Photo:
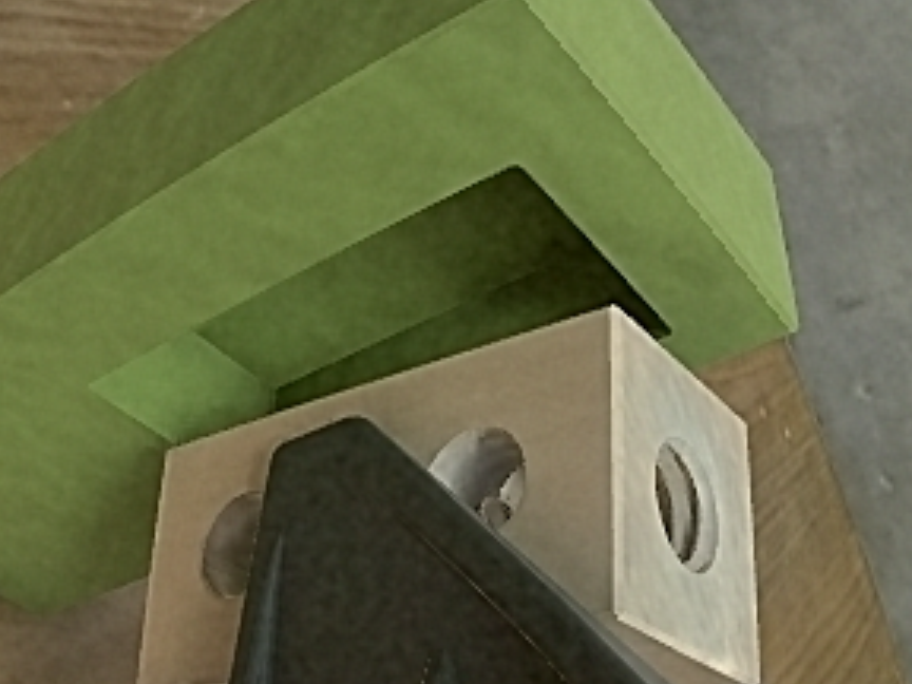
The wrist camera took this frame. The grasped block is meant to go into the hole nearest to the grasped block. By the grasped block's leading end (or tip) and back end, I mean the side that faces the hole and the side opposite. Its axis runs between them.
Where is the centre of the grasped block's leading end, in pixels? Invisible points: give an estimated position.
(443, 434)
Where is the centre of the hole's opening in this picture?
(364, 359)
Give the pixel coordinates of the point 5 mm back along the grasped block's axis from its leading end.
(441, 475)
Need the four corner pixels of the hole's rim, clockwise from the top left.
(85, 386), (518, 162), (675, 333), (259, 498)
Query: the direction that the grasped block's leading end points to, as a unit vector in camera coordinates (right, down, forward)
[0.02, -0.91, 0.41]
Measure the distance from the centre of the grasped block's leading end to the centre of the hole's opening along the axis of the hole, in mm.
7.6 mm
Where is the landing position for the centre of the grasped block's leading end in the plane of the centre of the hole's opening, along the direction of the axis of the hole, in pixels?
(445, 379)
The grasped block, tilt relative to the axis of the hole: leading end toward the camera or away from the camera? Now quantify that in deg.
toward, 9°
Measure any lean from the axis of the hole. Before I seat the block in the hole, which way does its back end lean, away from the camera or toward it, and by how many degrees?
Away from the camera, by 9 degrees.
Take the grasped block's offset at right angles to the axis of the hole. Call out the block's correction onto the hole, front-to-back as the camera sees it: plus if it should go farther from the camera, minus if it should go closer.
-2.9 mm
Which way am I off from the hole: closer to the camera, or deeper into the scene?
Deeper into the scene.
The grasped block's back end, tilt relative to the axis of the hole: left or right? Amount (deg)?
0°
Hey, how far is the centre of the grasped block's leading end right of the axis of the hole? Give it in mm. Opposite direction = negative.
9.3
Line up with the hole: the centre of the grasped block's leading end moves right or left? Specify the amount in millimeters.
left, 9.3 mm
